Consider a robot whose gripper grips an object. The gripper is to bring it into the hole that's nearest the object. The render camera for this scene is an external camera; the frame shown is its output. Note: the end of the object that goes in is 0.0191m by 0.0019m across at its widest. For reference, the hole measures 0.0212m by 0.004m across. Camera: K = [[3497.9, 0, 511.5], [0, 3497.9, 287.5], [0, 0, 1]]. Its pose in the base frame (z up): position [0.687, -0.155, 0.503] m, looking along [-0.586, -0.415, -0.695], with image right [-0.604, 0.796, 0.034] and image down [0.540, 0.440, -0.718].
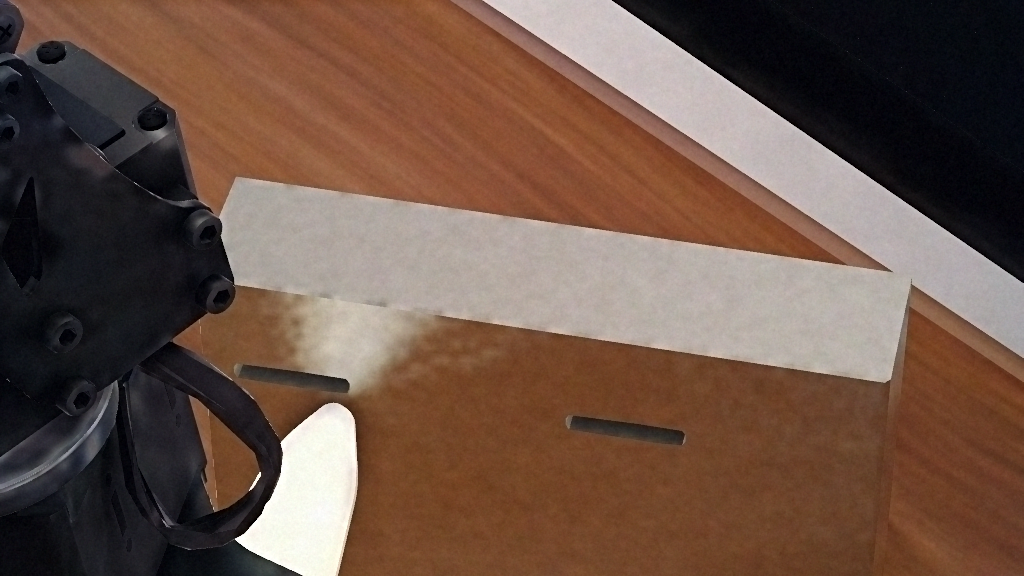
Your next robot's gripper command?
Turn the object 21.4 degrees clockwise, as seen from its tail end. Move the object 8.6 mm left. Then guide it straight in.
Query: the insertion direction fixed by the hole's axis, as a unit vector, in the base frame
[-0.91, -0.41, 0.00]
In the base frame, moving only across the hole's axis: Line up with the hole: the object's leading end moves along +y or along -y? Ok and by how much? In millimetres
7.5 mm -y
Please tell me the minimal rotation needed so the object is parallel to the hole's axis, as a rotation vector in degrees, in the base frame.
[0, 0, 0]
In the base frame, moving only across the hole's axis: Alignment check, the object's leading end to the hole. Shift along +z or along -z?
+z
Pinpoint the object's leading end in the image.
[334, 404]
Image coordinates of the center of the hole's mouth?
[291, 378]
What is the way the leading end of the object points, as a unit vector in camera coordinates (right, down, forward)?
[0.23, -0.67, 0.71]
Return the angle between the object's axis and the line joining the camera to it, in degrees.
47.8
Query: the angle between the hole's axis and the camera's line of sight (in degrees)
47.7
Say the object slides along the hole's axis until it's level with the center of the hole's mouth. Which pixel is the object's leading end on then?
[337, 396]
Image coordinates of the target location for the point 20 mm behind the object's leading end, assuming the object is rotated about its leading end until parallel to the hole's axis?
[304, 485]
